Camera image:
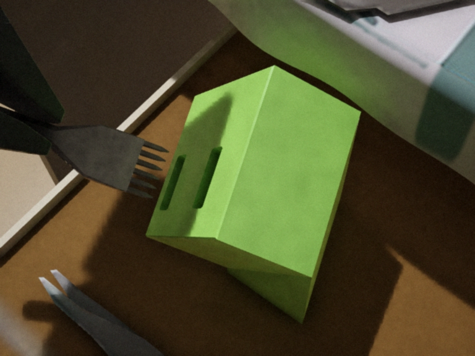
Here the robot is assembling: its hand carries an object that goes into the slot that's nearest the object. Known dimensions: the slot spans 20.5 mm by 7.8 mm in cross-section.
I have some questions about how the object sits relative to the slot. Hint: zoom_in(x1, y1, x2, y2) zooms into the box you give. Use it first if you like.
zoom_in(40, 30, 310, 300)
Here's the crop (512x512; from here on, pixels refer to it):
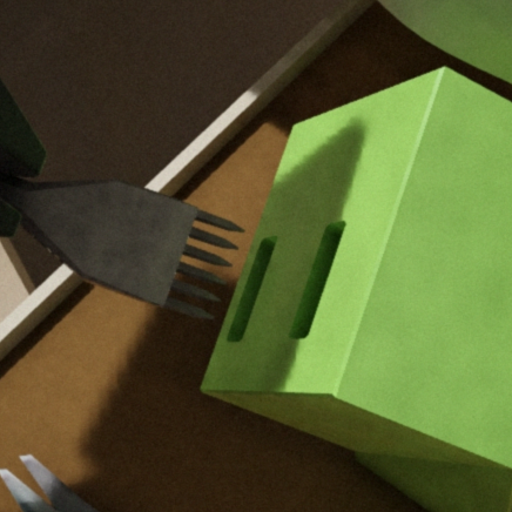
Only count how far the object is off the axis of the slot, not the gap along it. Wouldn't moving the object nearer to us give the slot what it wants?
No
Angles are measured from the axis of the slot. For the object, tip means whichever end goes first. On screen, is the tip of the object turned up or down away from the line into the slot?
up
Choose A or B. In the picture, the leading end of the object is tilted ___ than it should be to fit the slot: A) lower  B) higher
B
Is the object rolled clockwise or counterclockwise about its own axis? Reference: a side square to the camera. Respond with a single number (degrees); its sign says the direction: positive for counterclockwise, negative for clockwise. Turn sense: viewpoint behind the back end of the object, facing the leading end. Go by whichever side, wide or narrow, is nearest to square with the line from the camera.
8
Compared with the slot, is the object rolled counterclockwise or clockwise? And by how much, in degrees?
clockwise, 3°
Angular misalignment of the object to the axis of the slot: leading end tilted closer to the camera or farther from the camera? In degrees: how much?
closer, 18°
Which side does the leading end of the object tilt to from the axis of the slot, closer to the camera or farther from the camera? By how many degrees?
closer, 18°
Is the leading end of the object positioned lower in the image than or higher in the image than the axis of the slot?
lower
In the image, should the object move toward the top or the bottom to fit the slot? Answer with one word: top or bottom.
top
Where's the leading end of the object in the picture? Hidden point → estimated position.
(229, 274)
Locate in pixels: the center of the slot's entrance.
(317, 280)
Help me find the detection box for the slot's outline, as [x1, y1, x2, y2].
[287, 219, 347, 339]
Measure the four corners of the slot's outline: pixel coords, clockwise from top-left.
(326, 224), (347, 219), (307, 338), (287, 339)
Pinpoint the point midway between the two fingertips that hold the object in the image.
(9, 191)
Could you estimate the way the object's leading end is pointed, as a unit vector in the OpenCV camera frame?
[0.94, 0.33, 0.12]
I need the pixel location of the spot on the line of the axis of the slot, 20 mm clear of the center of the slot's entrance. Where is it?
(208, 232)
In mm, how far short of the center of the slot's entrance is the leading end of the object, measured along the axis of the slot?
14.6 mm
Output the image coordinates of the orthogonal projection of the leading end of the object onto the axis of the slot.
(238, 245)
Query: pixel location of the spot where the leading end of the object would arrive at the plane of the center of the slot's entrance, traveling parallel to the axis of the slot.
(308, 308)
